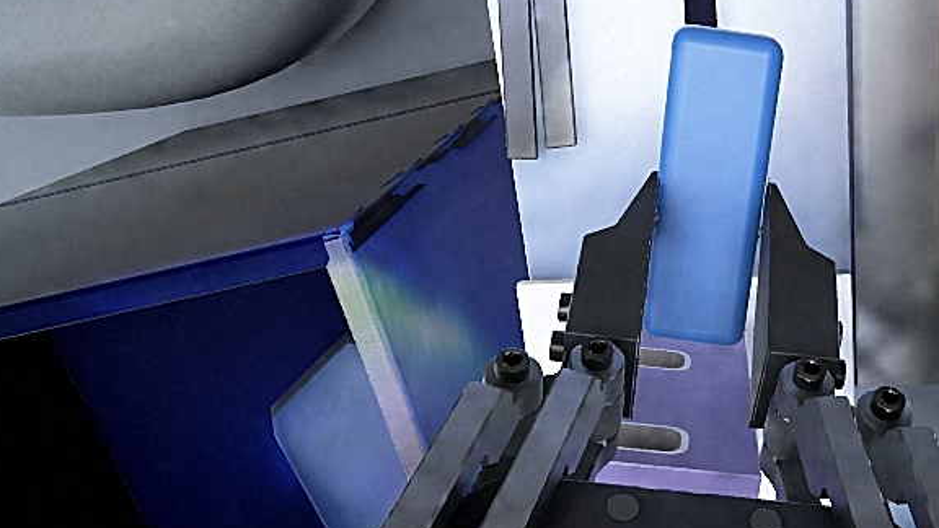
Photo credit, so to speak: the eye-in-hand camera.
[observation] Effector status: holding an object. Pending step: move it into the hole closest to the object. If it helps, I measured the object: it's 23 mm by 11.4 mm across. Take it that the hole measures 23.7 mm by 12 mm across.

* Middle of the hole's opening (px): x=633, y=436
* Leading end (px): x=692, y=338
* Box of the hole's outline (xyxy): [584, 421, 681, 451]
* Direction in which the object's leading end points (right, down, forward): [-0.13, 0.94, 0.33]
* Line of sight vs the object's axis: 67.9 degrees
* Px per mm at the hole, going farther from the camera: 2.0
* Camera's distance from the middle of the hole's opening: 24.5 cm
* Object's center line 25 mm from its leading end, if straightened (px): x=705, y=232
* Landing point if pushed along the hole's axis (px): x=677, y=460
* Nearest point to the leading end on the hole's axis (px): x=645, y=317
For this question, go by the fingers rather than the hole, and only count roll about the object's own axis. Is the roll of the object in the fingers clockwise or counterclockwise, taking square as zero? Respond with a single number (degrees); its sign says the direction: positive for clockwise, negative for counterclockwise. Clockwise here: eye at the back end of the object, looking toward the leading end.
-0.5
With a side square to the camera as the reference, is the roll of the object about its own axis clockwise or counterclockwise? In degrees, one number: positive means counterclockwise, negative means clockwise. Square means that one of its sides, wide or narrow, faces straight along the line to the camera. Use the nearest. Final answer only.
3.0
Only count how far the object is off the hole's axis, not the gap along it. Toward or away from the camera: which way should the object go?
Away from the camera
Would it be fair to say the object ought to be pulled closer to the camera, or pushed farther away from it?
pushed
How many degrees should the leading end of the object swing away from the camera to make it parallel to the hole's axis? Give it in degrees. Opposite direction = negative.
0.7
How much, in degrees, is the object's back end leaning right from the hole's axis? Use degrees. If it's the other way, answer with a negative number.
0.3
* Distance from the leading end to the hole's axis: 14.7 mm
